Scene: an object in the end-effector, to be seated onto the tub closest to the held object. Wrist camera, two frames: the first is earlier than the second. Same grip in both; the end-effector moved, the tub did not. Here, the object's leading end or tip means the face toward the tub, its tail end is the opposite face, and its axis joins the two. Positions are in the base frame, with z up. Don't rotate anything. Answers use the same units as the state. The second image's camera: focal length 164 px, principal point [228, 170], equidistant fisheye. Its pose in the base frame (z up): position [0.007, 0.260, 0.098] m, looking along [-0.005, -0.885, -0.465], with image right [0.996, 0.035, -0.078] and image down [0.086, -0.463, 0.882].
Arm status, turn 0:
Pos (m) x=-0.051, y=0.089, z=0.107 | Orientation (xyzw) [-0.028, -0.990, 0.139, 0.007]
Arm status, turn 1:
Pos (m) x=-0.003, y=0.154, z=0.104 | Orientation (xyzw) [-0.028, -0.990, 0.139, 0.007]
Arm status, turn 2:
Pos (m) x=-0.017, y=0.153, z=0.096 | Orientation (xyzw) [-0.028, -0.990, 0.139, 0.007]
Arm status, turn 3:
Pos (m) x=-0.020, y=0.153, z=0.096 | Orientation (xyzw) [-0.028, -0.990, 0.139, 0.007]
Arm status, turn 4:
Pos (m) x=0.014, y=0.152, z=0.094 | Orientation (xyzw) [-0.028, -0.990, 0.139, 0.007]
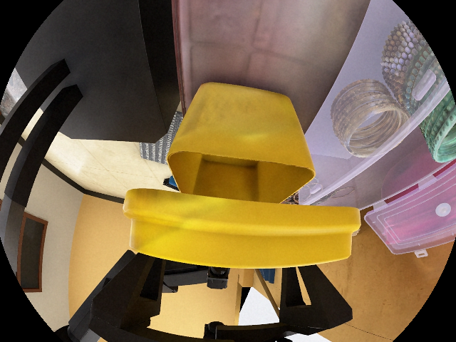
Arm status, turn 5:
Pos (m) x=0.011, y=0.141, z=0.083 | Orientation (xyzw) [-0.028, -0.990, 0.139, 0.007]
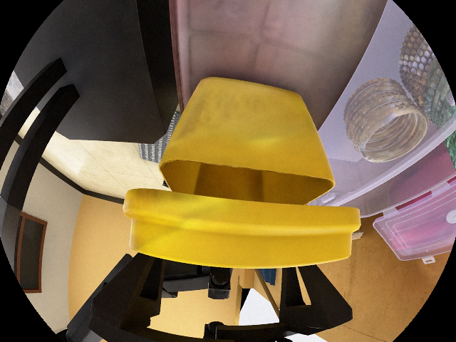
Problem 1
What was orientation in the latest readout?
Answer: [-0.028, -0.990, 0.139, 0.007]
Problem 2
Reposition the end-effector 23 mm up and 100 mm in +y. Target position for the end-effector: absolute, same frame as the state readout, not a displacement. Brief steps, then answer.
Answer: Now at x=0.011, y=0.141, z=0.083
Move by x=0.000, y=0.100, z=0.023
x: 0.011 + 0.000 = 0.011
y: 0.141 + 0.100 = 0.241
z: 0.083 + 0.023 = 0.106
=> x=0.011, y=0.241, z=0.106
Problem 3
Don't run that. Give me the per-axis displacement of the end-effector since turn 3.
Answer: x=0.031, y=-0.012, z=-0.013
